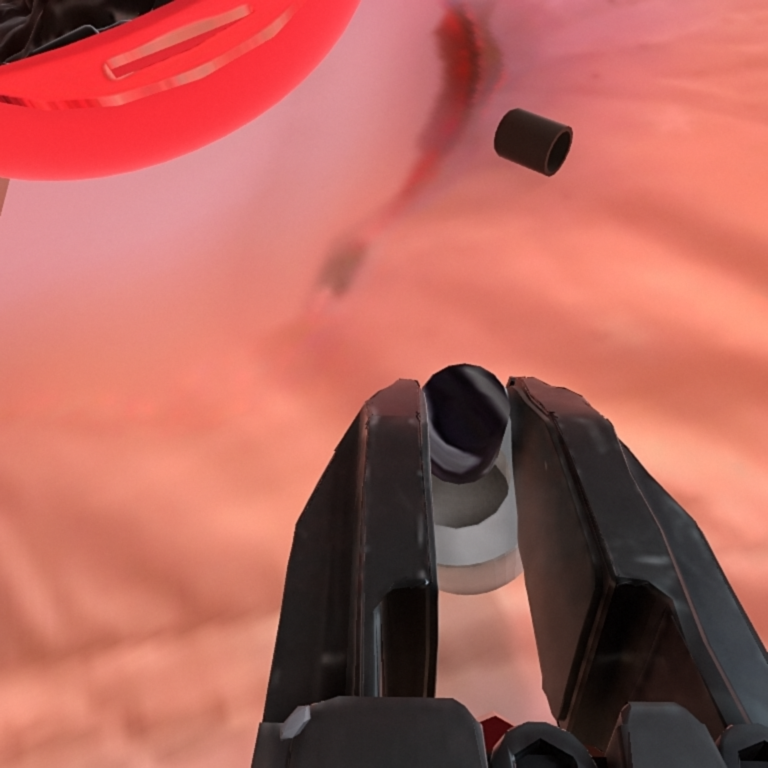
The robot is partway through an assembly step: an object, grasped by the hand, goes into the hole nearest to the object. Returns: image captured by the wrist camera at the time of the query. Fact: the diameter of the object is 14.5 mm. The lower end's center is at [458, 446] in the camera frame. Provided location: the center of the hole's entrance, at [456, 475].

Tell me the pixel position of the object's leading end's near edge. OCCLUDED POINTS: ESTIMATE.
[465, 484]

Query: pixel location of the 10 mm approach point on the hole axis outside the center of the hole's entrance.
[451, 455]

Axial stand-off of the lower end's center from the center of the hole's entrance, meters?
0.0081 m

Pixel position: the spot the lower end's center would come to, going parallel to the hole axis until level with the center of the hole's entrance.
[461, 463]

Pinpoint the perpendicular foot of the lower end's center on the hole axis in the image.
[452, 459]

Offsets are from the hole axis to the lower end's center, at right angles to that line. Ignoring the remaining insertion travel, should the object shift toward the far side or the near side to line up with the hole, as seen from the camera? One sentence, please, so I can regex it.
It should shift toward the near side.

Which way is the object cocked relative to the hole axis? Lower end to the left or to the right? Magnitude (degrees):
7.3° left

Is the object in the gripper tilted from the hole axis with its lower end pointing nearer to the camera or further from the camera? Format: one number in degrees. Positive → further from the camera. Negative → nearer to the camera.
1.4

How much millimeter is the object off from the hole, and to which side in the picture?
1.5 mm to the right

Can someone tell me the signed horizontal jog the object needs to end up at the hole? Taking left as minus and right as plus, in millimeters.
-1.5 mm

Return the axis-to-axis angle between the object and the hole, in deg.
7.4
